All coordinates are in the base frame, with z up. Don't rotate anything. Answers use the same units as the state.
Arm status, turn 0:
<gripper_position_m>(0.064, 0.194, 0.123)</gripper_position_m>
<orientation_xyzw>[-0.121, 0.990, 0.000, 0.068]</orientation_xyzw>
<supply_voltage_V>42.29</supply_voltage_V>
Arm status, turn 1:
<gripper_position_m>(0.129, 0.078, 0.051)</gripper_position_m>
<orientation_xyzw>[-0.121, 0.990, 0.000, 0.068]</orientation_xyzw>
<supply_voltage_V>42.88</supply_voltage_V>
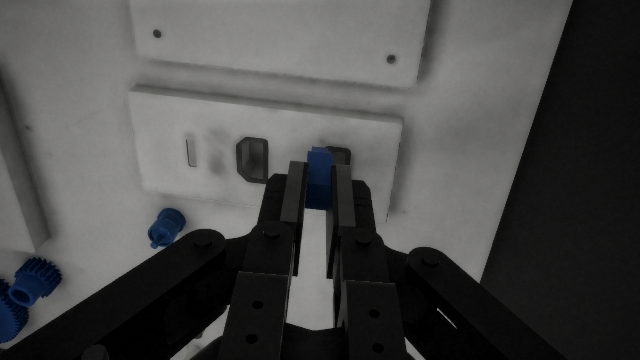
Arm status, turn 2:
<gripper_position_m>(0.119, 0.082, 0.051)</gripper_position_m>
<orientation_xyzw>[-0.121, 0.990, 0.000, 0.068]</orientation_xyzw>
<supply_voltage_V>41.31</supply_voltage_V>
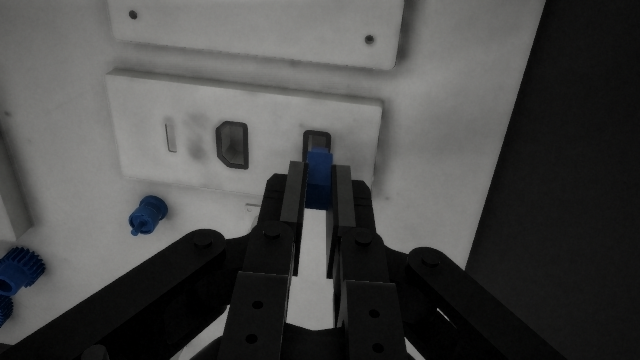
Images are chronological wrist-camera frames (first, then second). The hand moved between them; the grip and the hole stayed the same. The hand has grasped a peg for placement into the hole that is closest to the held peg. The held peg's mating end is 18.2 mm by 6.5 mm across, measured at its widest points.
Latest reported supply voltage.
41.31 V

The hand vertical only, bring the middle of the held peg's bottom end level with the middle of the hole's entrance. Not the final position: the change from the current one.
(0.000, 0.000, -0.013)

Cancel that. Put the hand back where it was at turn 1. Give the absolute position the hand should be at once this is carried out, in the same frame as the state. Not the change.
(0.129, 0.078, 0.051)
